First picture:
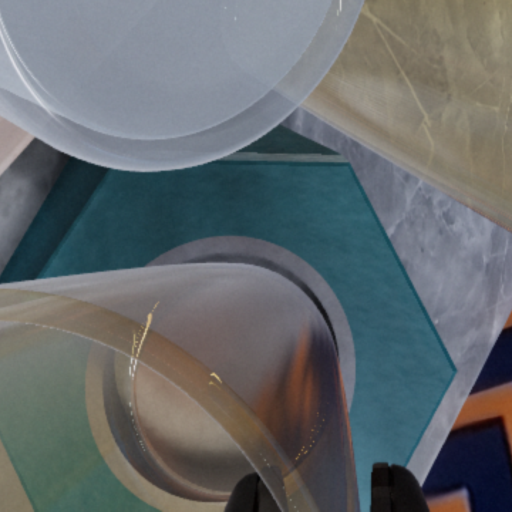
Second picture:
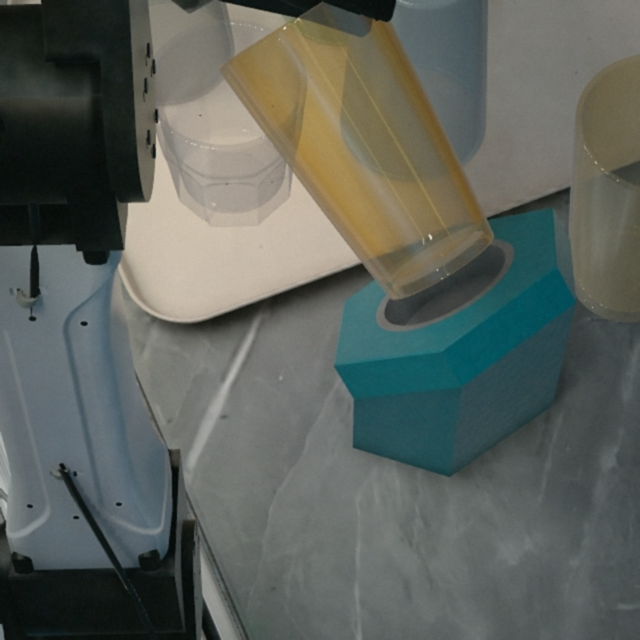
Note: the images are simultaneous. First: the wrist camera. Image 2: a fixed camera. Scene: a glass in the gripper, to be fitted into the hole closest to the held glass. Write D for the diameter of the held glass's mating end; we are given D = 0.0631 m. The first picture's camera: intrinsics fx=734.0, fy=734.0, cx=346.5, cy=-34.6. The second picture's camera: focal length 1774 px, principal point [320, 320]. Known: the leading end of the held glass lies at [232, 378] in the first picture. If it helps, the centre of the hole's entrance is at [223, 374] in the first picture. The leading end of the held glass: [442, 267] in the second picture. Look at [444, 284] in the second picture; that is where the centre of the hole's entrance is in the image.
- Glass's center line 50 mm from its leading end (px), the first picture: [183, 443]
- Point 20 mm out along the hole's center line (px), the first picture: [220, 406]
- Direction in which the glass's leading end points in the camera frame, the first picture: [0.05, 0.27, 0.96]
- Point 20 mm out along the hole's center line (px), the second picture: [425, 251]
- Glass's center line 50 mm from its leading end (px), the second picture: [389, 181]
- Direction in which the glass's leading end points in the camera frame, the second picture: [0.53, 0.83, 0.16]
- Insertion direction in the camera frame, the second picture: [0.48, 0.80, 0.37]
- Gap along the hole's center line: 8.2 mm
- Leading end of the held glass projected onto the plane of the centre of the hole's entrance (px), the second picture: [450, 281]
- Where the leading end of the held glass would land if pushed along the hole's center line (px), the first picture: [233, 366]
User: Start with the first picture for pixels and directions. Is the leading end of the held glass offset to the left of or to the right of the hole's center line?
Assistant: Right
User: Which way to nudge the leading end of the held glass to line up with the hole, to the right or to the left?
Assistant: Left
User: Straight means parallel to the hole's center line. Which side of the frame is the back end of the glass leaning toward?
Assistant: Left
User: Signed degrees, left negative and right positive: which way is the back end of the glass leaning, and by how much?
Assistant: -11°
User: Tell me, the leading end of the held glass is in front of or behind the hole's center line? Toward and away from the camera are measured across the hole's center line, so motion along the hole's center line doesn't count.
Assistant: In front
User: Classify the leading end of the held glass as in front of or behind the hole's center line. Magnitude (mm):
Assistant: In front, 2.2 mm
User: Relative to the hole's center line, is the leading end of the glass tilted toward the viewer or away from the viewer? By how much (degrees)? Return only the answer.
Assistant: Away, 7°
